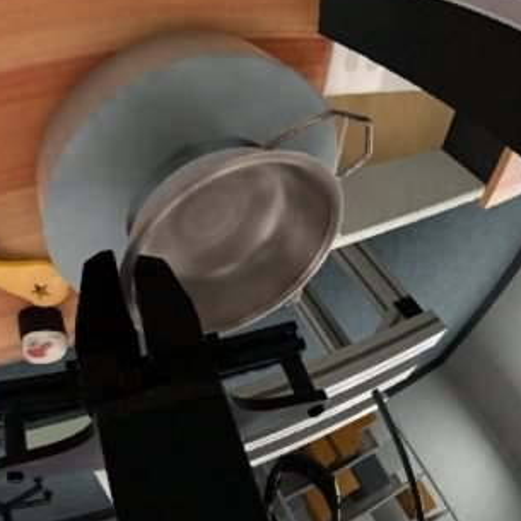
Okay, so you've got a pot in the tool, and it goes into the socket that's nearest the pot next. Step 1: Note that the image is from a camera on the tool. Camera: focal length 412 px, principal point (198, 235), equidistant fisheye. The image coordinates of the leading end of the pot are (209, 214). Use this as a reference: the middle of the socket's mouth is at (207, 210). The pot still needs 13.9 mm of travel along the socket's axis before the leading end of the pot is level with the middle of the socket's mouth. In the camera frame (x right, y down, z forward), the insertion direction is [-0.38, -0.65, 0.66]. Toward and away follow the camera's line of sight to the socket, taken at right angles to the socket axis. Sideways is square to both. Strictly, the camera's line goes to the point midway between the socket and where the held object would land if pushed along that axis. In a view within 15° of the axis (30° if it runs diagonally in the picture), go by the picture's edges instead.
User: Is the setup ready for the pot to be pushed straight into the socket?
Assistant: Not yet. Move the pot 11.4 mm further from the camera. Then push it straight in.
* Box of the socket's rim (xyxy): [126, 136, 279, 270]
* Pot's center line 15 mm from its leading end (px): (224, 237)
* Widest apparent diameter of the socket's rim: 166 px
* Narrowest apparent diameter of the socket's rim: 117 px
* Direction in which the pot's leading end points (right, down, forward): [-0.39, -0.64, 0.66]
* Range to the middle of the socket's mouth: 19.1 cm
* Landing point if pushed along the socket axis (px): (196, 195)
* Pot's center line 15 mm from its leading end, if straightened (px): (224, 238)
